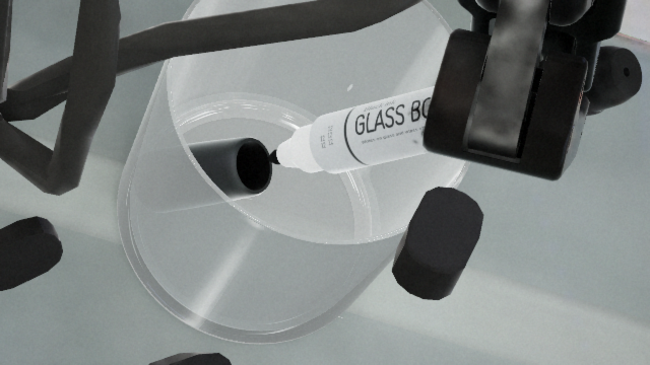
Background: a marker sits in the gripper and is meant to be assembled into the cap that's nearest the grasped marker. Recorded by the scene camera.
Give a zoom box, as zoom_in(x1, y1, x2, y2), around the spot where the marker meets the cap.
zoom_in(190, 80, 350, 240)
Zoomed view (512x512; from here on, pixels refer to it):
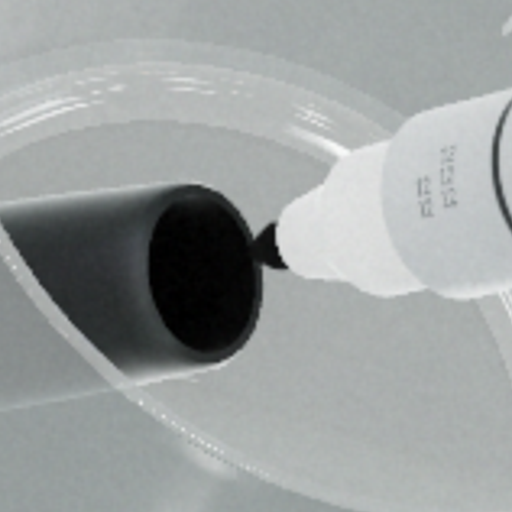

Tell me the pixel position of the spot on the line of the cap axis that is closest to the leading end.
[265, 263]

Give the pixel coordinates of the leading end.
[253, 252]

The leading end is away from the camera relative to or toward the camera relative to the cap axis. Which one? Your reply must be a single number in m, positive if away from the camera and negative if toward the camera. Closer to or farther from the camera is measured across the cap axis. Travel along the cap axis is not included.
-0.0012

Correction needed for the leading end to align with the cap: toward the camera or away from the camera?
Away

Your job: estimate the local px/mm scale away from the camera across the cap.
7.9

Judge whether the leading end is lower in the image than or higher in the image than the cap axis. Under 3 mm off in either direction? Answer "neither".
neither

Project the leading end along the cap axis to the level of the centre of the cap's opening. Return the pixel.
[190, 262]

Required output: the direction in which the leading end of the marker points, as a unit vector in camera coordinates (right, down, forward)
[-0.68, 0.15, 0.71]

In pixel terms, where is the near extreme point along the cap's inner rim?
[148, 282]

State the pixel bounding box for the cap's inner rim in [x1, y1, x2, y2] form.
[147, 195, 255, 352]

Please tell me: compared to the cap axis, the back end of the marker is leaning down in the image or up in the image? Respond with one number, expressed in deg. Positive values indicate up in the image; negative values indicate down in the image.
3

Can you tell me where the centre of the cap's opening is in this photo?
[201, 274]

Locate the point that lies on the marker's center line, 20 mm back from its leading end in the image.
[415, 212]

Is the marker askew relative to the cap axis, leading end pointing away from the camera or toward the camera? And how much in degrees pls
5° away

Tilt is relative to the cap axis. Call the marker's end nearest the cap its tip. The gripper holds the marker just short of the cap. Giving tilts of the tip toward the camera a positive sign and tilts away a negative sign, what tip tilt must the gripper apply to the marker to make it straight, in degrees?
+5°

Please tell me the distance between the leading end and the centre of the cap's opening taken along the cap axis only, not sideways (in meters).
0.0072

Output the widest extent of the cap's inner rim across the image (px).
158

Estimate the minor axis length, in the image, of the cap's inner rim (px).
106
